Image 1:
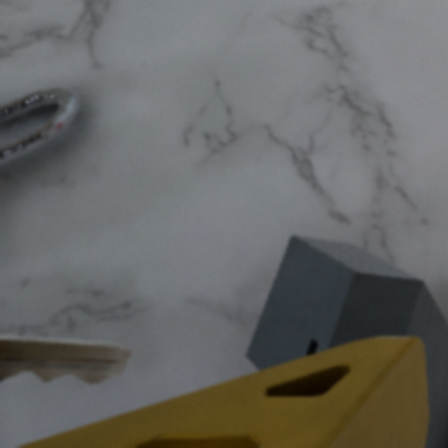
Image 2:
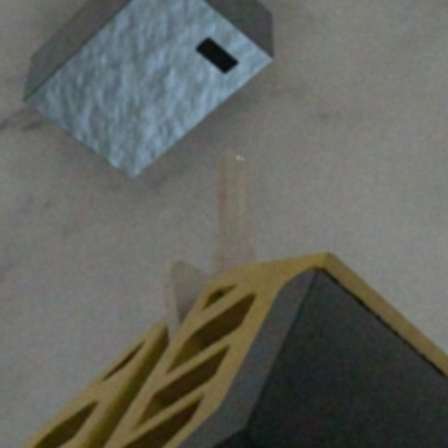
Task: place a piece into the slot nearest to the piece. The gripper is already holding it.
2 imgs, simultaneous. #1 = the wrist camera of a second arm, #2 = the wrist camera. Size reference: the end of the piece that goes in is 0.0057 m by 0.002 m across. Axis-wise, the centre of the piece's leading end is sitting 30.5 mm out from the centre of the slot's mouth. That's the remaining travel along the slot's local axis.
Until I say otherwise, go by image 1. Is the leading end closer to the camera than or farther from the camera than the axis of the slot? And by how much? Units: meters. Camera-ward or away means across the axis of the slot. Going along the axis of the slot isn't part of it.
closer, 0.0037 m

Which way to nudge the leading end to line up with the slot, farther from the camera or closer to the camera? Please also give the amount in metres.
farther, 0.0037 m
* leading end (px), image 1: (126, 362)
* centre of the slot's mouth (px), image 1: (307, 362)
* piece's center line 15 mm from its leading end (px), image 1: (12, 357)
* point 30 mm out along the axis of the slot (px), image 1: (126, 352)
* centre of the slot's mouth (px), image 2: (217, 55)
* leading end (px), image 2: (234, 156)
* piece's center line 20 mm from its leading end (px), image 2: (235, 244)
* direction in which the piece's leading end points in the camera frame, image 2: [-0.06, -0.68, 0.74]
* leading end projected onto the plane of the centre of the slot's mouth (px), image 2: (234, 43)
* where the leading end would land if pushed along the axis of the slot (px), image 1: (314, 370)

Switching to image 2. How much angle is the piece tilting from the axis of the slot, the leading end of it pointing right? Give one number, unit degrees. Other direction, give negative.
-1

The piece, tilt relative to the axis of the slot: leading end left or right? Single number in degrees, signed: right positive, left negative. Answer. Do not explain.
-1
